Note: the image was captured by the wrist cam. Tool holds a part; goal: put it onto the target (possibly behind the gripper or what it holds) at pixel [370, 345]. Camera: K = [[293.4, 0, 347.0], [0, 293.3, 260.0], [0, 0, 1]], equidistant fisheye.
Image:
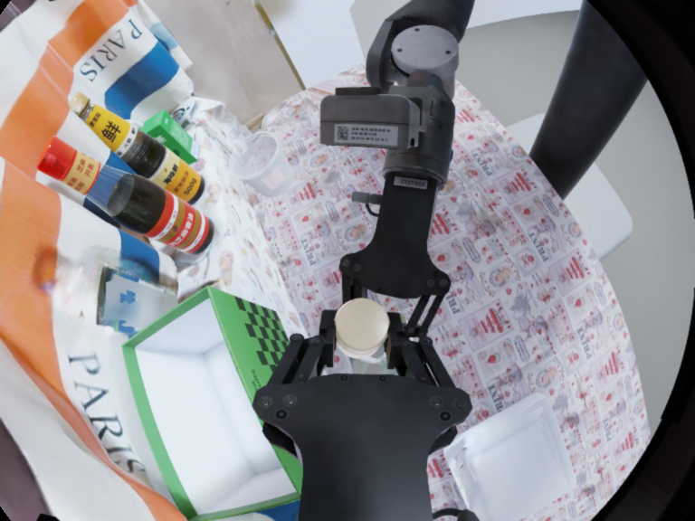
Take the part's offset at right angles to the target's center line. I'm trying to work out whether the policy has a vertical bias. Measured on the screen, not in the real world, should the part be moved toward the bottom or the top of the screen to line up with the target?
Bottom

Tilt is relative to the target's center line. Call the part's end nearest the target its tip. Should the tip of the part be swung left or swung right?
It should be swung right.

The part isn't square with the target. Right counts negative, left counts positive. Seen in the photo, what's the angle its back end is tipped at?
-15°

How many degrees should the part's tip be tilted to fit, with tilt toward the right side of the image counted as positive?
15°

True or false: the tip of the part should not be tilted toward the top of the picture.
False

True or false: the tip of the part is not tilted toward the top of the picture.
True

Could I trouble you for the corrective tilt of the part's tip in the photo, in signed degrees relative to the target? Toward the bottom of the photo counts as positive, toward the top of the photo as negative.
-11°

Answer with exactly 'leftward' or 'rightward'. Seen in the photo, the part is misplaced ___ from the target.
leftward

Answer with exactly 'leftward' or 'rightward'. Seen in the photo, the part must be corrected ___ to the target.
rightward
